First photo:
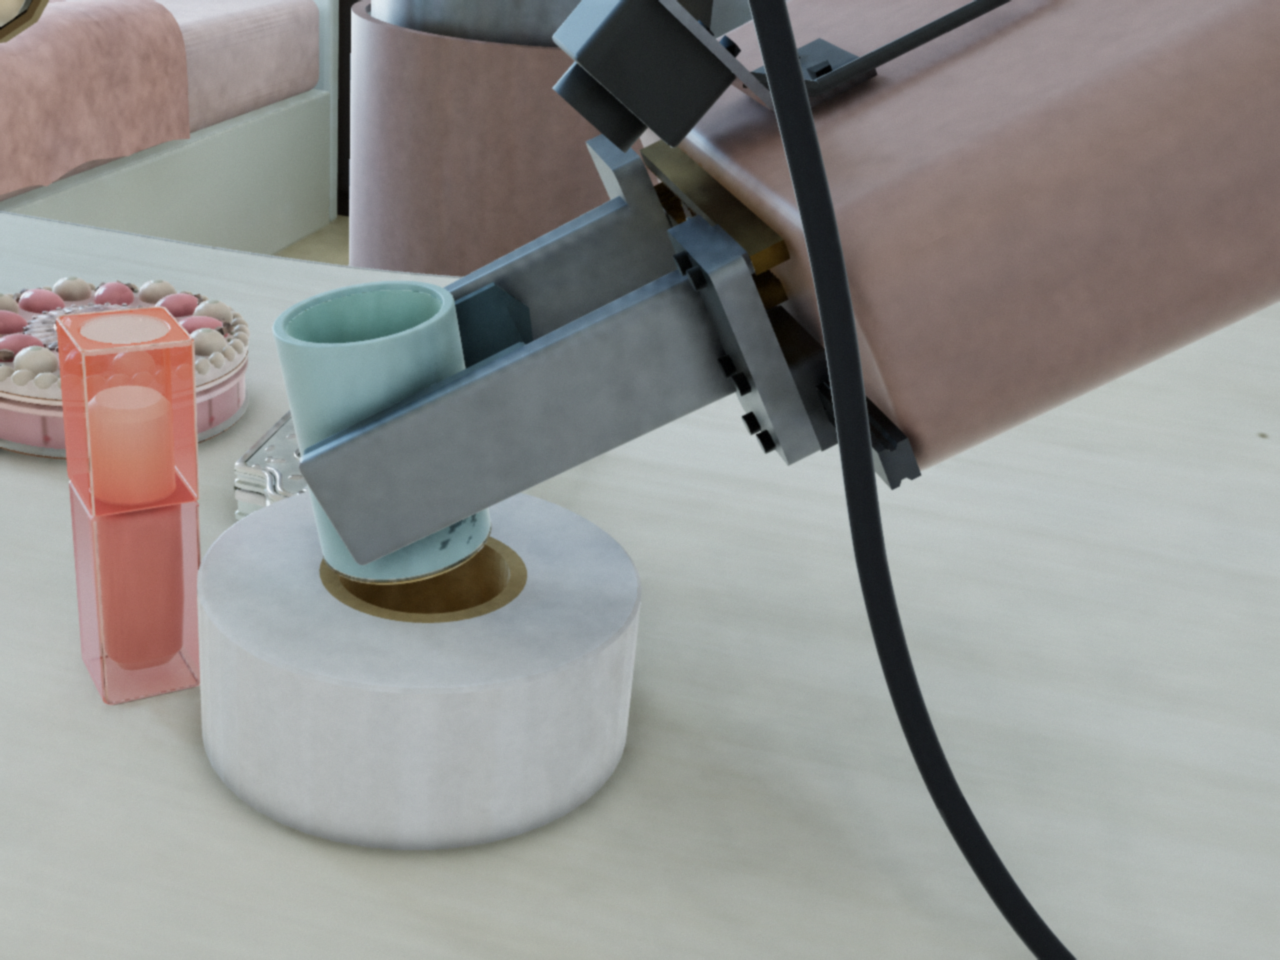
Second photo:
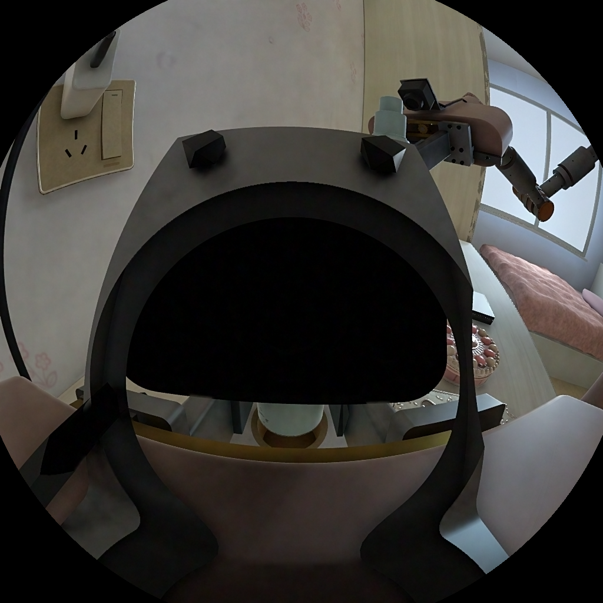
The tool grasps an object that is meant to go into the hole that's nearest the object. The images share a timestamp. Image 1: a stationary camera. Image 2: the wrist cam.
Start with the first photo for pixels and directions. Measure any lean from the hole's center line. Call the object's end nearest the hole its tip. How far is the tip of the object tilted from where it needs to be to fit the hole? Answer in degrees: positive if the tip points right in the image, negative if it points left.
+11°
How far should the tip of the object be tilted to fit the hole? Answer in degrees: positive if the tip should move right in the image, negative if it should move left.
-11°
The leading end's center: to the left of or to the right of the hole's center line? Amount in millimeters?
left, 3.2 mm
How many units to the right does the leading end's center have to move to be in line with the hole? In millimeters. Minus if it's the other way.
3.2
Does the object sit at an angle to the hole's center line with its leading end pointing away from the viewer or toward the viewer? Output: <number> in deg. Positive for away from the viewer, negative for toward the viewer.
1
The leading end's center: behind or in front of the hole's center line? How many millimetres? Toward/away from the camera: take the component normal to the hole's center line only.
0.0 mm
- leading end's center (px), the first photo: (408, 543)
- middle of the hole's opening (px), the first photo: (424, 570)
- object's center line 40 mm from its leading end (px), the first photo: (371, 351)
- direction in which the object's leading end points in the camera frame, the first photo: [0.10, 0.88, 0.46]
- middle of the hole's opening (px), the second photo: (289, 422)
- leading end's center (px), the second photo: (290, 412)
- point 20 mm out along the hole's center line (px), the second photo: (289, 403)
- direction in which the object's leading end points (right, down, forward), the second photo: [-0.04, 0.93, 0.36]
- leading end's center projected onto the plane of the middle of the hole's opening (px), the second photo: (290, 417)
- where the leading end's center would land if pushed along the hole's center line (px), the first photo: (407, 569)
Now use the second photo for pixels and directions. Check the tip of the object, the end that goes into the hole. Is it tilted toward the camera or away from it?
Toward the camera
